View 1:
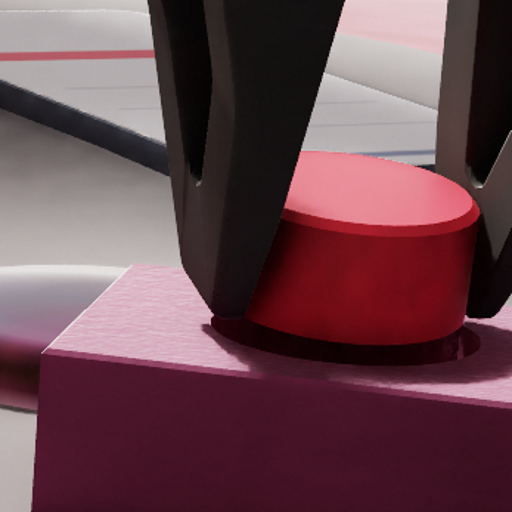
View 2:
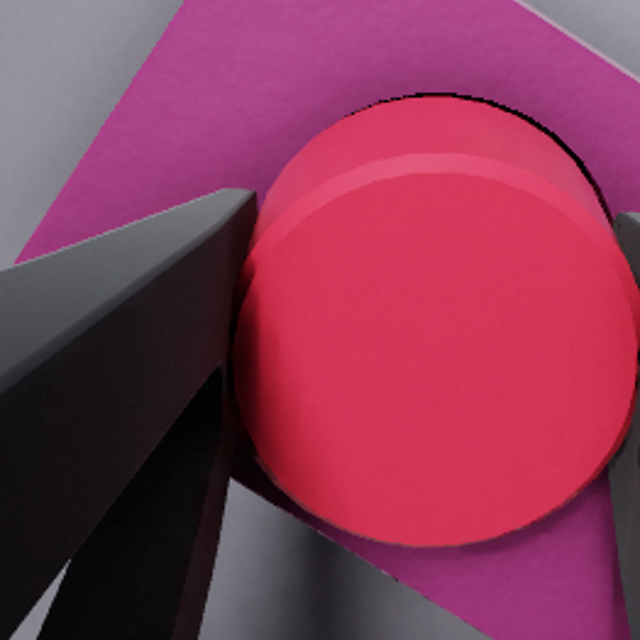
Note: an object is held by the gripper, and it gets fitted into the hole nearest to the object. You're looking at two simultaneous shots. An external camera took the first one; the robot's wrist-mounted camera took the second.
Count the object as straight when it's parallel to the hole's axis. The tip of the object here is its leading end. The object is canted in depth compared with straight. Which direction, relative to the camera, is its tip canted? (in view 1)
Away from the camera
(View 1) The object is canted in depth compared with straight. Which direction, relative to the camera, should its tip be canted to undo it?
Toward the camera
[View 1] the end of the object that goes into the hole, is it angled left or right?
left
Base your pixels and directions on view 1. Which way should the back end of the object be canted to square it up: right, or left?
It should be canted left.
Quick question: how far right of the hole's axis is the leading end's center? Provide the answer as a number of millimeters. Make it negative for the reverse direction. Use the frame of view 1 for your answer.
-1
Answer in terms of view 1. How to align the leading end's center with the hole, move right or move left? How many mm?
right, 1 mm
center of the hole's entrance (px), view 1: (346, 331)
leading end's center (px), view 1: (338, 300)
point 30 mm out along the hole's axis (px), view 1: (367, 78)
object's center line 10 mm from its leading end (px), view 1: (349, 219)
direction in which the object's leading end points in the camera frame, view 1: [-0.13, 0.93, 0.34]
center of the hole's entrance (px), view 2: (436, 277)
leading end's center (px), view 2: (431, 271)
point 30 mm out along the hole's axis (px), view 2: (450, 470)
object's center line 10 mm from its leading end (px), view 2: (434, 334)
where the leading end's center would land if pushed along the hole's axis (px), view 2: (430, 258)
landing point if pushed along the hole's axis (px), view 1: (336, 327)
